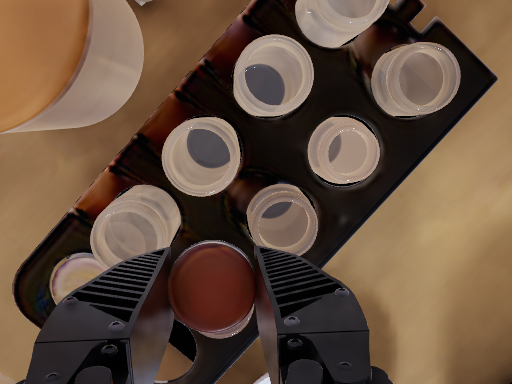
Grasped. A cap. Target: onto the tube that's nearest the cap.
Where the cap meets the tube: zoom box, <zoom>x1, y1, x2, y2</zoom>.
<zoom>100, 160, 310, 370</zoom>
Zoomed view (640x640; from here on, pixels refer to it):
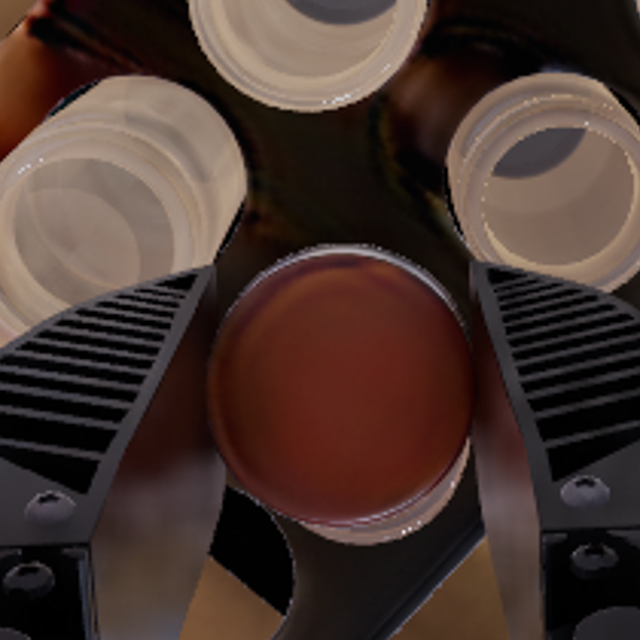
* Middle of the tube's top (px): (363, 450)
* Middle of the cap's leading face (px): (344, 375)
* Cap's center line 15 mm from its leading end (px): (341, 390)
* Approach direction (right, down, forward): [-0.04, -0.14, 0.99]
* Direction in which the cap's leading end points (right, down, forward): [-0.06, 0.06, 1.00]
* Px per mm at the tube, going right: 7.9
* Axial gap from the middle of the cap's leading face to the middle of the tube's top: 13.6 mm
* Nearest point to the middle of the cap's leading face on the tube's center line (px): (360, 490)
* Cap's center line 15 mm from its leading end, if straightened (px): (339, 418)
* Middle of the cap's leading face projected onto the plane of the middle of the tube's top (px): (348, 342)
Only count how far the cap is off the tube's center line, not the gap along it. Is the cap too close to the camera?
Yes.
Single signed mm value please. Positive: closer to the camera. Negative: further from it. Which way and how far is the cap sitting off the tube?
13.9
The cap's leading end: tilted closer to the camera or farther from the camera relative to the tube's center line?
Farther
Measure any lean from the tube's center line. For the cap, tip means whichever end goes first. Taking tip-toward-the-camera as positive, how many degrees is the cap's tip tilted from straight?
-11 degrees
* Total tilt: 11°
